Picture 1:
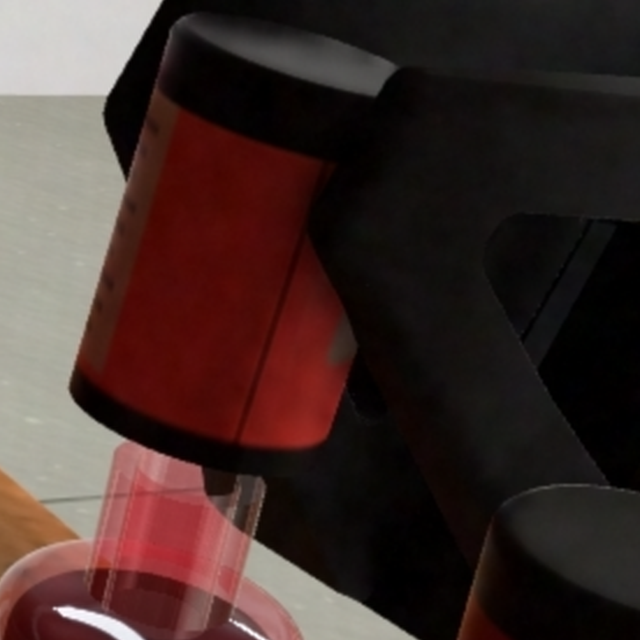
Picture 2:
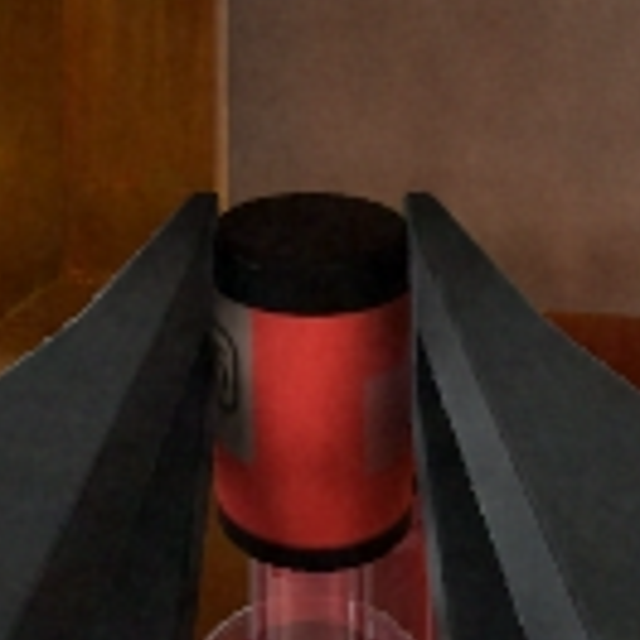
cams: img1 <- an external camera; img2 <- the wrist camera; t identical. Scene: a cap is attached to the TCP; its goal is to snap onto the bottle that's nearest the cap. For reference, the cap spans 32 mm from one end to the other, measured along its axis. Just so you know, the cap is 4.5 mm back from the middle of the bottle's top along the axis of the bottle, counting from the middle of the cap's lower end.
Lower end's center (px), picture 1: (194, 420)
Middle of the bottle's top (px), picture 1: (189, 471)
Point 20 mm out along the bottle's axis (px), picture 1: (243, 249)
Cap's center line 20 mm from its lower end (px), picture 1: (264, 194)
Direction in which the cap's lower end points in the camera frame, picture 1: [-0.26, 0.91, 0.33]
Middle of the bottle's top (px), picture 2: (309, 546)
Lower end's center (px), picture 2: (314, 503)
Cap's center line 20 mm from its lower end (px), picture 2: (312, 327)
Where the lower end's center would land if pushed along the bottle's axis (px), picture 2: (314, 544)
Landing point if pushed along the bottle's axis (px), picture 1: (182, 469)
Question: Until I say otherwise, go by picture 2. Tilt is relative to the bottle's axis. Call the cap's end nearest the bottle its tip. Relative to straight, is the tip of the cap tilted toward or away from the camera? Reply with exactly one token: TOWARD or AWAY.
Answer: AWAY
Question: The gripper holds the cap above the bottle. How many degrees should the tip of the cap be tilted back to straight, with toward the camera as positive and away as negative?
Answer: +6°
